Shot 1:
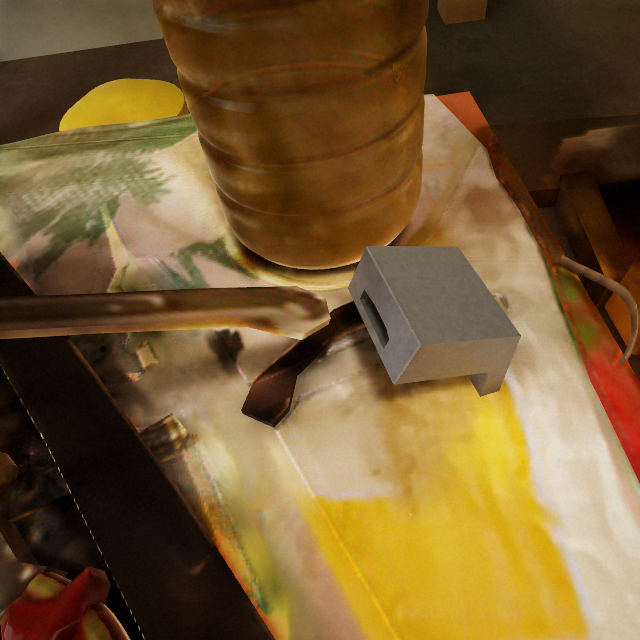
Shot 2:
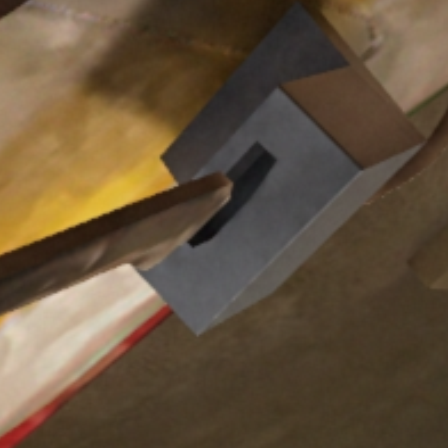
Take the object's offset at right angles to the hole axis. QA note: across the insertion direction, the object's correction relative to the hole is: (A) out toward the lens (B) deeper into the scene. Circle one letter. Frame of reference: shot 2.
B
